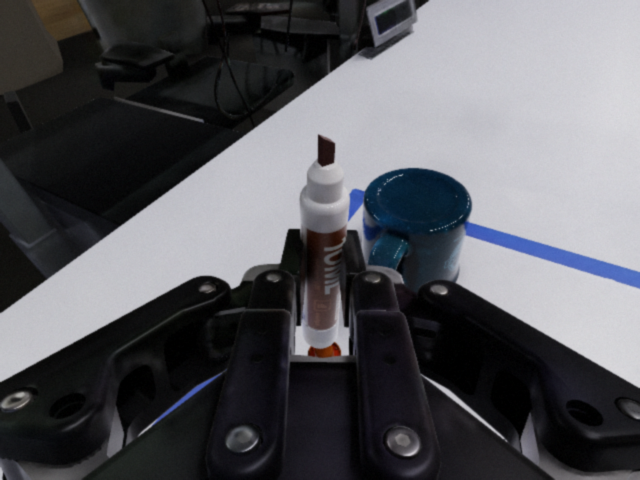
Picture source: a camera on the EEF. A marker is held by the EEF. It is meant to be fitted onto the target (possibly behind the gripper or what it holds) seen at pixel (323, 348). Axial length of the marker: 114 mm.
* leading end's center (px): (320, 332)
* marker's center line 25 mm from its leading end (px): (321, 304)
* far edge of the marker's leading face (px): (318, 317)
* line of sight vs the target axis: 30°
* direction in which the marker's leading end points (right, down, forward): [-0.02, 0.69, 0.72]
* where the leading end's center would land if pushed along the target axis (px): (322, 351)

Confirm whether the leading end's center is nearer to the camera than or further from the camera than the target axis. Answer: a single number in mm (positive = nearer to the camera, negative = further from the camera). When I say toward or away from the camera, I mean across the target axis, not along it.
1.6

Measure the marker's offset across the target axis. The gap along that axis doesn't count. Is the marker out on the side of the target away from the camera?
No

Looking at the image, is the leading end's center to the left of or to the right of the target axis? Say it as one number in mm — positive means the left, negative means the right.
0.8

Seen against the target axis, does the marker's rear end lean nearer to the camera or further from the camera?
nearer

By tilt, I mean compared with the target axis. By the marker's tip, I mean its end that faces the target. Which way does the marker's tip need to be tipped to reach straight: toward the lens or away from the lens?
Toward the lens, by 3°.

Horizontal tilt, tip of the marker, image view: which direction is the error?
Left
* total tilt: 6°
